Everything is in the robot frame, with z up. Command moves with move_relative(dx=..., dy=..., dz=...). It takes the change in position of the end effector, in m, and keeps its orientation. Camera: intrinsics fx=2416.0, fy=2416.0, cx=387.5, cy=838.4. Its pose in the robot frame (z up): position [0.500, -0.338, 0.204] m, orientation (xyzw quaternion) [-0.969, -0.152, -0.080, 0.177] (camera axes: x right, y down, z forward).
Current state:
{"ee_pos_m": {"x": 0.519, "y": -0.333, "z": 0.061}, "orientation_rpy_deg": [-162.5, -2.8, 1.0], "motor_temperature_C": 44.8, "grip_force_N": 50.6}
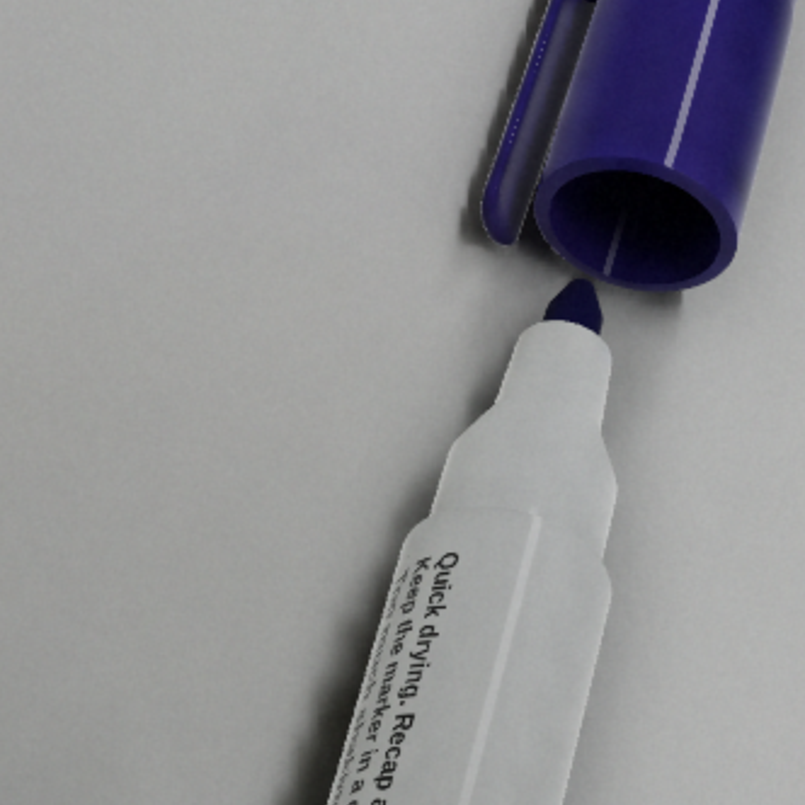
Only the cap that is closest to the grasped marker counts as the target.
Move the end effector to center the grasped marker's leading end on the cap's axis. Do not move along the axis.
move_relative(dx=0.002, dy=0.000, dz=0.003)
